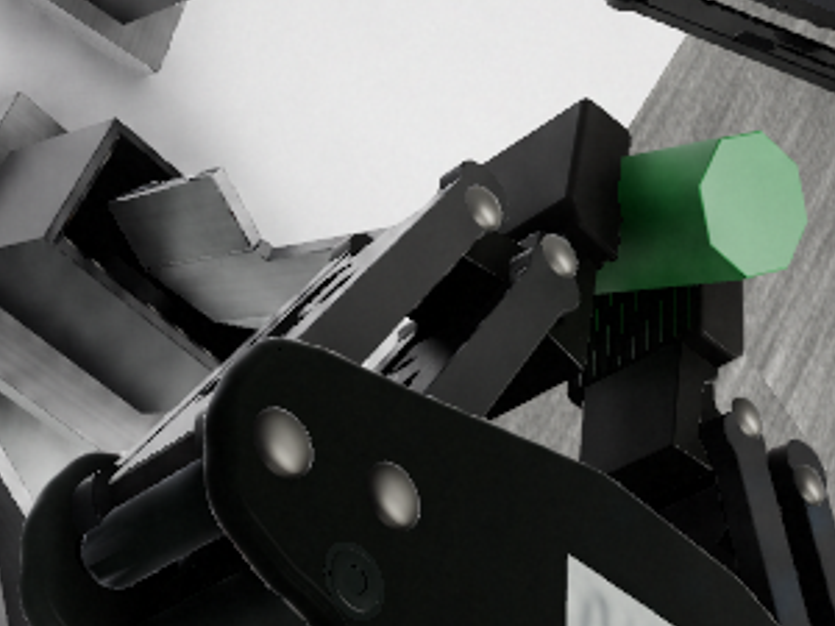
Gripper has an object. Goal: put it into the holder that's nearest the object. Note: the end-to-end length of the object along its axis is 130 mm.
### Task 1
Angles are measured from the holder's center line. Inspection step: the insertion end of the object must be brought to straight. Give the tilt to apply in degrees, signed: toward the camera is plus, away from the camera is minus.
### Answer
9°

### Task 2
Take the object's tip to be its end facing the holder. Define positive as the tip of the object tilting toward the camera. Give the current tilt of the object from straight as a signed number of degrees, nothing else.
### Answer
-9

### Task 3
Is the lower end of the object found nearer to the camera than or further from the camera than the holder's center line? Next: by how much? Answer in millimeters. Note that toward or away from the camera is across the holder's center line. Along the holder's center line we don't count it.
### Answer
further, 0.3 mm

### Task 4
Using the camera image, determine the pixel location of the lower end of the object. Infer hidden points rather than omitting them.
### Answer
(199, 262)

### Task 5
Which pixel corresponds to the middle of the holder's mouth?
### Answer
(188, 264)

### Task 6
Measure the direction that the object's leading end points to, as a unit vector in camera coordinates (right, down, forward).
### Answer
[-0.53, 0.10, 0.84]

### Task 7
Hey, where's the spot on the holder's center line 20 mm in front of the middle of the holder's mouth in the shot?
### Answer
(260, 251)

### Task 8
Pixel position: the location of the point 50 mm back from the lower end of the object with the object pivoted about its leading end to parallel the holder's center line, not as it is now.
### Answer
(398, 226)

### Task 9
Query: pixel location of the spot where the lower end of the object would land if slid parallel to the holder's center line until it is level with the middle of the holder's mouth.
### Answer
(189, 264)
